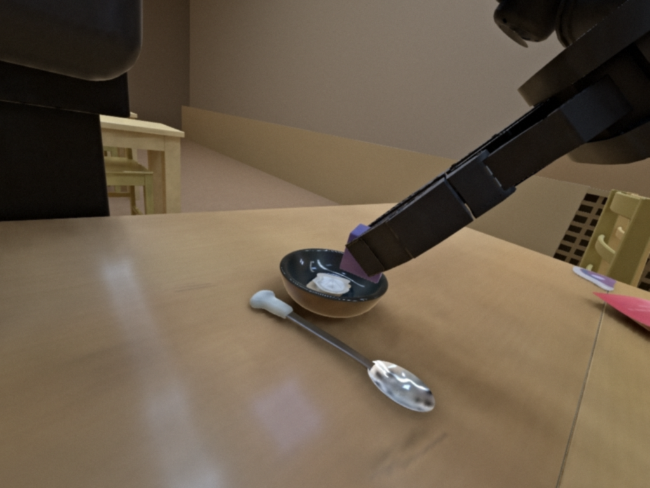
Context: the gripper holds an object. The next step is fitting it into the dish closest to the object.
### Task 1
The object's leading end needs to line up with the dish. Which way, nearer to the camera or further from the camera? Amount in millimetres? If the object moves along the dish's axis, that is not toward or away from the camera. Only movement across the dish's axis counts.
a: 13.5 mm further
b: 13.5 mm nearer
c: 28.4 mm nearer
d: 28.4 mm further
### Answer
d

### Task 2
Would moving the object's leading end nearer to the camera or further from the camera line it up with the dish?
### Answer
further

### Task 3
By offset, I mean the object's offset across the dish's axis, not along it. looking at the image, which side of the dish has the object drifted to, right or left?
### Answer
right

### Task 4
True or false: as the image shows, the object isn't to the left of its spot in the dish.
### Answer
True

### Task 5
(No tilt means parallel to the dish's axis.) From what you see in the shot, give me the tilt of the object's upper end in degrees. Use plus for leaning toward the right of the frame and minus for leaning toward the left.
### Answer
4°

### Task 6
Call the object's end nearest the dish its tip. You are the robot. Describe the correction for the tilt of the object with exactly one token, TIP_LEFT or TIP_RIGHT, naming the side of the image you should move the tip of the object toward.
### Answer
TIP_RIGHT
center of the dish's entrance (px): (334, 269)
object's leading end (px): (362, 268)
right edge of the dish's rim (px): (382, 281)
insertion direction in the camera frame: [-0.18, 0.92, 0.36]
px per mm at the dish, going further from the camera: 0.5
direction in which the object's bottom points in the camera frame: [-0.24, 0.89, 0.39]

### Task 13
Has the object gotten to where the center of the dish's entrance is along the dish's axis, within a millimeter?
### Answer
no
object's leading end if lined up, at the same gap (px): (338, 249)
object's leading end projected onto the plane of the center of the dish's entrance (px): (356, 291)
